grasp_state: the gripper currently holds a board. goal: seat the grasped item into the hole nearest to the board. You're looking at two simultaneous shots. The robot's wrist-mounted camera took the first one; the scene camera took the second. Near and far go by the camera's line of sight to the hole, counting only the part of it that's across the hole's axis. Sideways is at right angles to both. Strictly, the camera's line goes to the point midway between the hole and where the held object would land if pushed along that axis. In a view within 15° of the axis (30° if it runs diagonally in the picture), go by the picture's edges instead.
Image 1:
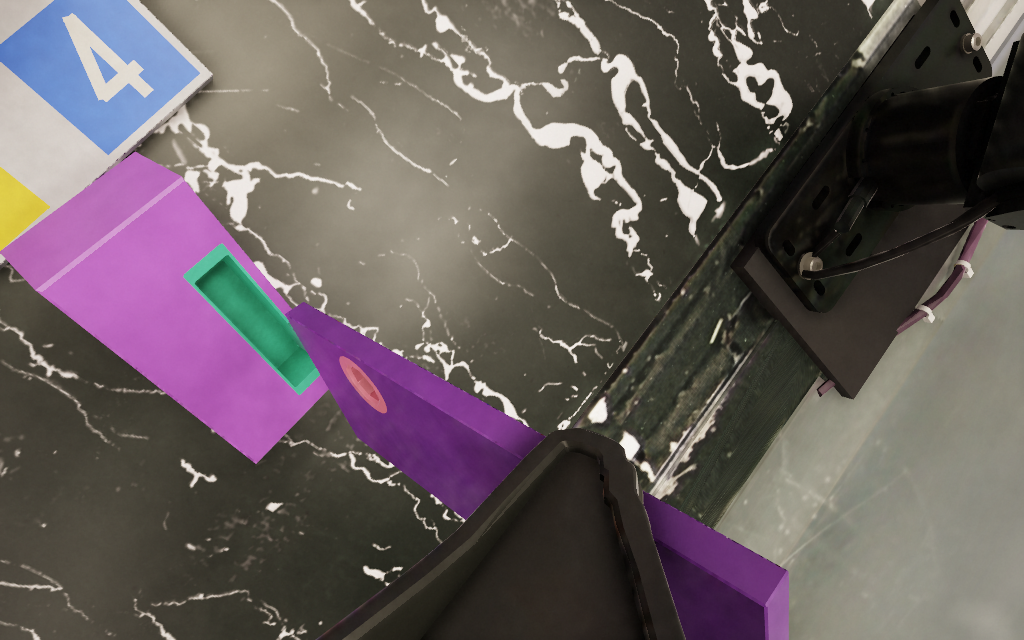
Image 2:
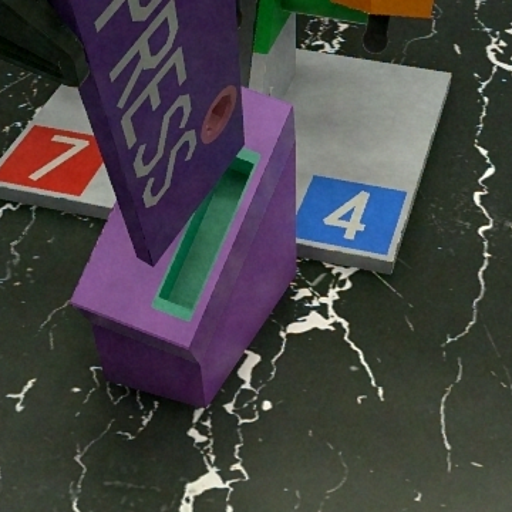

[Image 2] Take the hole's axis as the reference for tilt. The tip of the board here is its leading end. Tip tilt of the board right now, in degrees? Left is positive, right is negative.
+5°

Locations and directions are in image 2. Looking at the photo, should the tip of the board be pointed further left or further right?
It should be pointed further right.

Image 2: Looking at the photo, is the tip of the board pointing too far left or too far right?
It's pointing too far left.

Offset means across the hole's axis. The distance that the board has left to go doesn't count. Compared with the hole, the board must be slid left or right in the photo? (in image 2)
Right

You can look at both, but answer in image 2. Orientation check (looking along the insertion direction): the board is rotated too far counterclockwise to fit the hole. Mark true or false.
False

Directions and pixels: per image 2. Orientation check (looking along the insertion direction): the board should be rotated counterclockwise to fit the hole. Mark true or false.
True

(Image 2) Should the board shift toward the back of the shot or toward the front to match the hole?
Toward the back

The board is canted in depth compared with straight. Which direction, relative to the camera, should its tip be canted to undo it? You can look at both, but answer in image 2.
Away from the camera

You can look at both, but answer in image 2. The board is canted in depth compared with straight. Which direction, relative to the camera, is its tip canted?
Toward the camera
